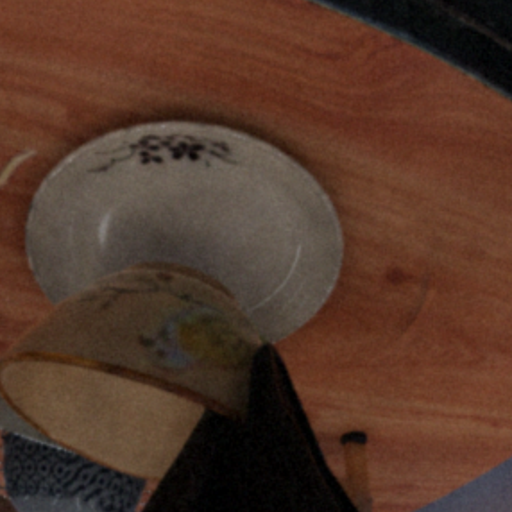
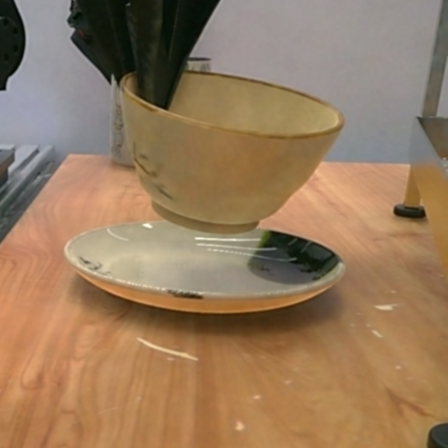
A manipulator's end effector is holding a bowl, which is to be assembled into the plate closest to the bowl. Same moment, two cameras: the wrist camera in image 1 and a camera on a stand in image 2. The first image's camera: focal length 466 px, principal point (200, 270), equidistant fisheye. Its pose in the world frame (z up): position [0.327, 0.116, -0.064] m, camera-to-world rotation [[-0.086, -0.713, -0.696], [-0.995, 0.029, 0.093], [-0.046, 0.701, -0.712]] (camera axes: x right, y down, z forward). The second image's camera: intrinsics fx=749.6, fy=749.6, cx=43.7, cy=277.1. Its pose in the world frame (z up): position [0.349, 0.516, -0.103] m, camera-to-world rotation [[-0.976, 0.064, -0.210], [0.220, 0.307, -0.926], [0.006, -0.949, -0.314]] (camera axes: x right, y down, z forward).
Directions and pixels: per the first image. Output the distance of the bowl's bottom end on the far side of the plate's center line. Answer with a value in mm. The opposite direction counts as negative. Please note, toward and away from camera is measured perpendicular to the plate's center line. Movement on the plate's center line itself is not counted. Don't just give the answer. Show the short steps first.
The first image: leading end at (176, 306), plate at (184, 268)
The second image: leading end at (204, 212), plate at (199, 253)
Let g be the gap along the axis, d the offset away from the first image's camera, and s the offset to the right in the first image
s ≈ -1.7 mm
In the first image it looks 16.8 mm out along the axis: 0.7 g + 0.71 d = 16.8
In the second image it looks 0.8 mm across the axis (right is positive): 0.97 d - 0.25 s = 0.8
Solving: g = 23.6 mm, d = 0.4 mm
=> 0.4
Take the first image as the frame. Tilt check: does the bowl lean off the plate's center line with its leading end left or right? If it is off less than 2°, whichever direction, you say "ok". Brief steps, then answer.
Leading end at (176, 306)
50 mm back along its center line: (143, 408)
If it were straight, that would be at (166, 408)
The difference has a component of 22.9 px left
At about 2.67 px/mm, that's 22.9 / 2.67 = 8.6 mm
Its rear end leans asin(8.6 / 50) = 10° that way, so its leading end points right
=> right
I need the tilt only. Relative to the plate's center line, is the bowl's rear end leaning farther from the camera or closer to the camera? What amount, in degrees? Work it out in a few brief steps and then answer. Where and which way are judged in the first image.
If it were straight, the bowl would be seen about 49° from end-on
It's seen about 55° from end-on
Its rear end leans 55 - 49 = 6° farther from the camera, so its leading end points closer to the camera
=> farther, 6°
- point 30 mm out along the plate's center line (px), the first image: (179, 317)
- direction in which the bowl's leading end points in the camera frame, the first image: [0.23, -0.73, 0.64]
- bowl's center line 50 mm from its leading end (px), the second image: (223, 123)
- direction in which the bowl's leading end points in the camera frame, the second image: [-0.10, 0.88, 0.47]
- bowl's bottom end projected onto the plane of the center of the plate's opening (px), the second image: (201, 253)
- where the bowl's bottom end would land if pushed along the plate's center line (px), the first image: (180, 269)
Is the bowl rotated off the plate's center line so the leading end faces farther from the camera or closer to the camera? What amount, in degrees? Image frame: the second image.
farther, 8°
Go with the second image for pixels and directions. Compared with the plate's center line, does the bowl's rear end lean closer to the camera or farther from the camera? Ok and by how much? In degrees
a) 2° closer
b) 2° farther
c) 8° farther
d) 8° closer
d
